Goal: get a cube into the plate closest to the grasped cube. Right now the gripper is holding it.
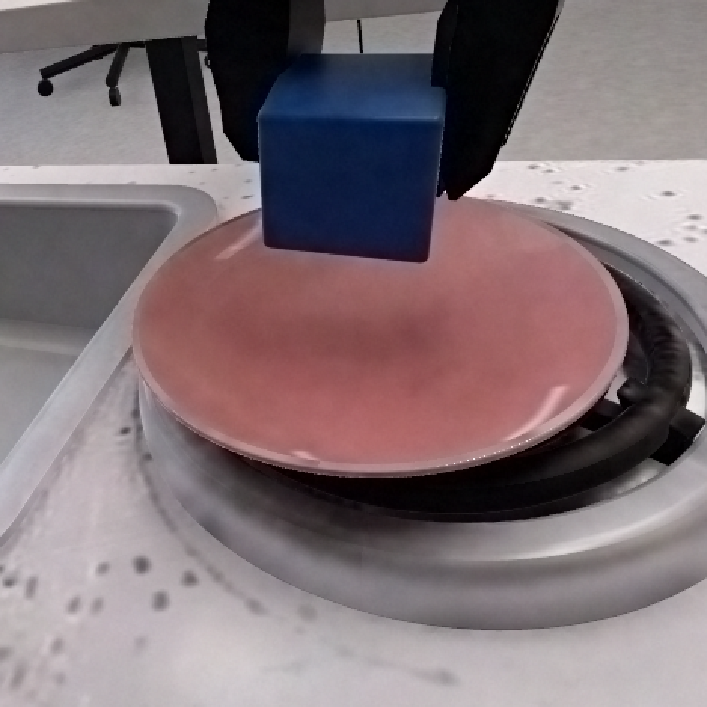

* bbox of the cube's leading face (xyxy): [261, 176, 436, 267]
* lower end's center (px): (351,216)
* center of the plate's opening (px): (352,295)
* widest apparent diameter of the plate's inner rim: 469 px
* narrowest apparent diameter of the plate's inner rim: 267 px
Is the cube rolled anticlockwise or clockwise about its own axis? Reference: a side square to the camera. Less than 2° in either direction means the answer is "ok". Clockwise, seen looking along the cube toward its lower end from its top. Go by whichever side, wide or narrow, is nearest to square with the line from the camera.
clockwise
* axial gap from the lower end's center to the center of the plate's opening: 19.1 mm
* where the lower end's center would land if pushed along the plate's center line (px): (357,292)
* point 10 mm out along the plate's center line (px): (349,256)
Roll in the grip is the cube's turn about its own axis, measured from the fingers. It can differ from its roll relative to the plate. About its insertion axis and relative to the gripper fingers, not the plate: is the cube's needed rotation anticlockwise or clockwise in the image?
clockwise
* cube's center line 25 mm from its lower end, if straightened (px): (343,101)
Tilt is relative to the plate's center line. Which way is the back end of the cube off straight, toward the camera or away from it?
Toward the camera, by 4°.
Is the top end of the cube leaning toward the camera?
Yes
